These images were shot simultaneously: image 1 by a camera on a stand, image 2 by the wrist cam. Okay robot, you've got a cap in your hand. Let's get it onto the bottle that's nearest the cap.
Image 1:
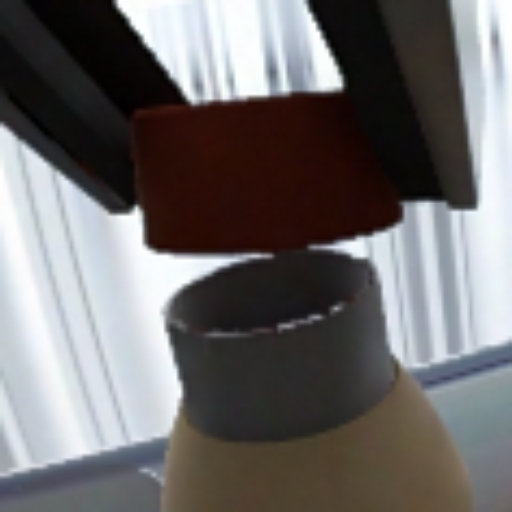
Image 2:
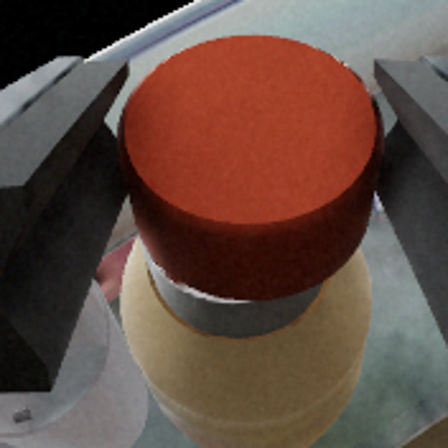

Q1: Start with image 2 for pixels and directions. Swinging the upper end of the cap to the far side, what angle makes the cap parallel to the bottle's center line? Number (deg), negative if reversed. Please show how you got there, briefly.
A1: If it were straight, the cap would be seen about 27° from end-on
It's seen about 35° from end-on
Its upper end leans 35 - 27 = 8° to the far side, so its bottom points to the near side
Answer: -8
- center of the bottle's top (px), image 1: [269, 287]
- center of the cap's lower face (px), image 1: [273, 227]
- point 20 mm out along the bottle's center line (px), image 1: [247, 166]
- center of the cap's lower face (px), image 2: [252, 196]
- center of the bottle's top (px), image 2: [234, 214]
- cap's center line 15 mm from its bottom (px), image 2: [250, 140]
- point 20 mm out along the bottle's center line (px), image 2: [228, 160]
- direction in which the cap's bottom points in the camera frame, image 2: [0.00, 0.33, 0.94]
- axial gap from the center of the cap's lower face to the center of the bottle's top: 10.5 mm
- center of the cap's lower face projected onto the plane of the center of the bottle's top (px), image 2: [253, 222]
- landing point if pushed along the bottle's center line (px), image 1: [284, 291]
